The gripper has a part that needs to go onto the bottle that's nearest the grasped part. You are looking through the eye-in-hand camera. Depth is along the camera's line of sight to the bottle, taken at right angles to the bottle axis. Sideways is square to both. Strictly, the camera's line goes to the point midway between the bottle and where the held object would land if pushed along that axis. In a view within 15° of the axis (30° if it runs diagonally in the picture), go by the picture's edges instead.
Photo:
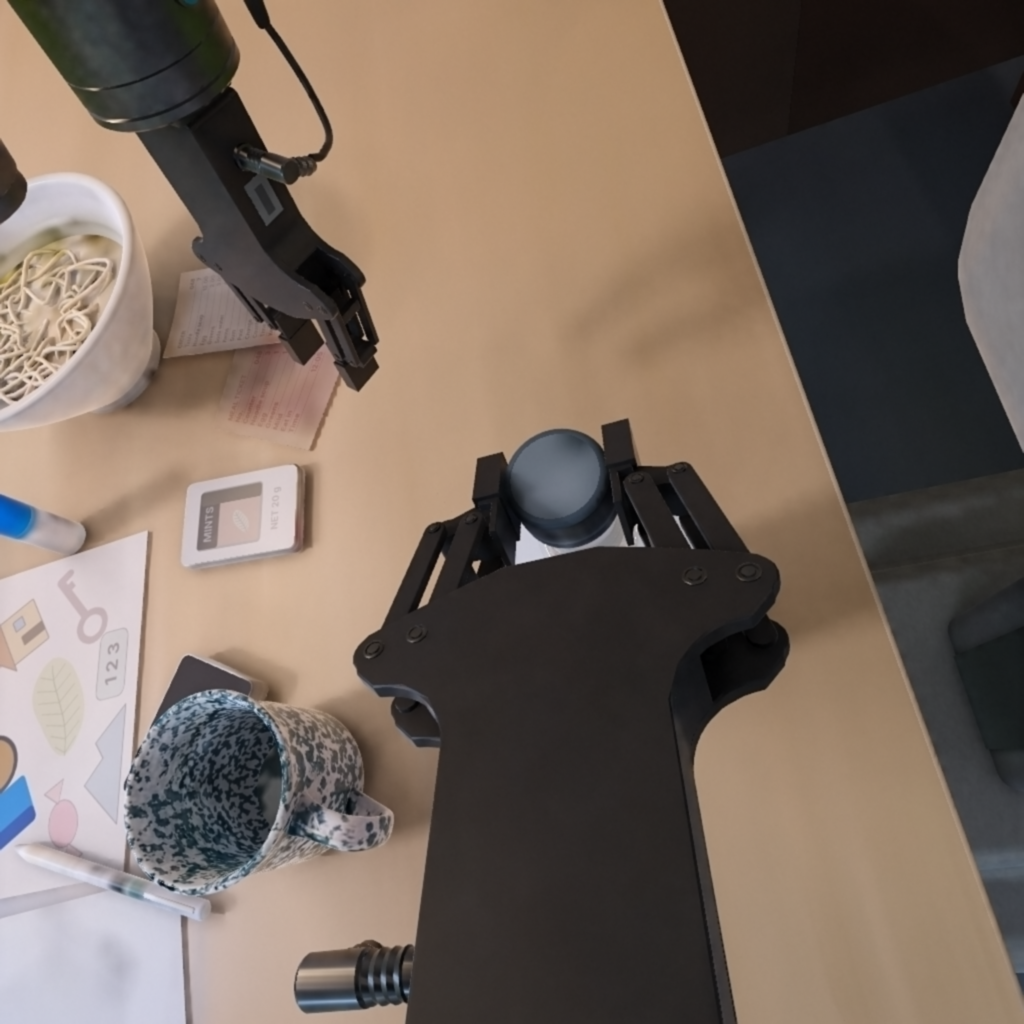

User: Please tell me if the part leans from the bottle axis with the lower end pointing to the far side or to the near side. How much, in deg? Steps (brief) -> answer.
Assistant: Lower end at (569, 499)
10 mm back along its center line: (561, 486)
If it were straight, that would be at (562, 487)
The difference has a component of 1.8 px to the far side
At about 3.23 px/mm, that's 1.8 / 3.23 = 0.6 mm
Its top leans asin(0.6 / 10) = 3° that way, so its lower end points to the near side
Answer: 3° to the near side

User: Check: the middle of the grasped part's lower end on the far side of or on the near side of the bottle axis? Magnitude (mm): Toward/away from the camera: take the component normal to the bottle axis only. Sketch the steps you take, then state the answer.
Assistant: Lower end at (569, 499), bottle at (578, 513)
Gap along the axis ≈ 6.9 mm
Pushed straight on, it lands at (574, 507)
Its miss has a component of 7.4 px to the far side
Scale that way ≈ 3.06 px/mm
Offset = 7.4 / 3.06 = 2.4 mm
Answer: 2.4 mm to the far side

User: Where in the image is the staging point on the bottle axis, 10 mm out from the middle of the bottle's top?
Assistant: (571, 502)

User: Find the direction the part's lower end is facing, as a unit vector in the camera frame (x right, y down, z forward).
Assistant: [0.31, 0.35, 0.88]
